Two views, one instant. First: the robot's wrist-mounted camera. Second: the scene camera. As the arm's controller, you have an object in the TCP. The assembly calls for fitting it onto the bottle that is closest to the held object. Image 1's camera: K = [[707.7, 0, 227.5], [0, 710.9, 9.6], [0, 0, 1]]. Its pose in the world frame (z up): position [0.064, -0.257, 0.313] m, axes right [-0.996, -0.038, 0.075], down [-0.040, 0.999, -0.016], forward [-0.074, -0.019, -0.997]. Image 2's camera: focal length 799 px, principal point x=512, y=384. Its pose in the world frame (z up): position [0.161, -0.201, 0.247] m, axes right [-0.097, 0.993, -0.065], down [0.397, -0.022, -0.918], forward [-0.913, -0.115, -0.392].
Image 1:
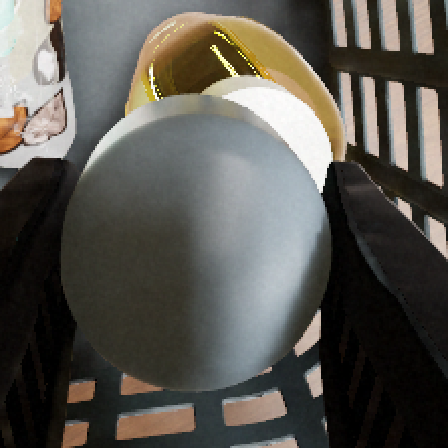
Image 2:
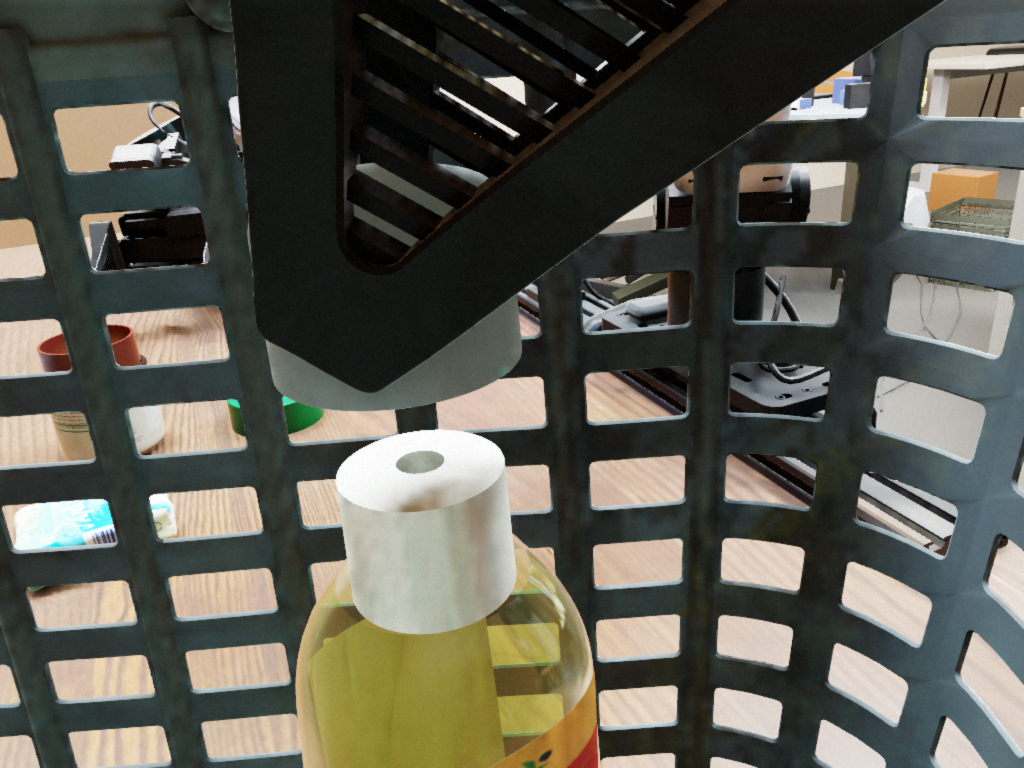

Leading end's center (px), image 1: x=192, y=208
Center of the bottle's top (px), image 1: x=257, y=164
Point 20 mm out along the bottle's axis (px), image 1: x=272, y=190
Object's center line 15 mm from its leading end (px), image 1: x=195, y=239
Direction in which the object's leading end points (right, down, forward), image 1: [-0.08, 0.02, 1.00]
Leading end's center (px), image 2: x=399, y=359
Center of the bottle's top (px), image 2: x=420, y=462
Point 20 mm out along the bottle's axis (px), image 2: x=405, y=348
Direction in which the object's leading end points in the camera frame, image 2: [0.07, 0.92, 0.39]
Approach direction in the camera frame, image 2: [0.07, 0.92, 0.39]
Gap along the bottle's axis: 23 mm
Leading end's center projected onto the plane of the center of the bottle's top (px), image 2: x=418, y=502
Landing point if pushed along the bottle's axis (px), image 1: x=189, y=175

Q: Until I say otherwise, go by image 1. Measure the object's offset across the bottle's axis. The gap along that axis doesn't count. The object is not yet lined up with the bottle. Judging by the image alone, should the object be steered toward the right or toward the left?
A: Toward the right

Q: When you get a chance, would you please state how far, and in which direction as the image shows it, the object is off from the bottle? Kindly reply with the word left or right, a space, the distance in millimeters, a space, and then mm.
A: left 12 mm

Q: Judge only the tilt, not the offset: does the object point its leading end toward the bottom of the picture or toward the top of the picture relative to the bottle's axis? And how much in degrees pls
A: 0°

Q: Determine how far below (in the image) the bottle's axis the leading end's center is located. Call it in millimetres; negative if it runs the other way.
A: +2

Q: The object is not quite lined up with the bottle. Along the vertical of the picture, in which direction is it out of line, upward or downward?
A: Downward
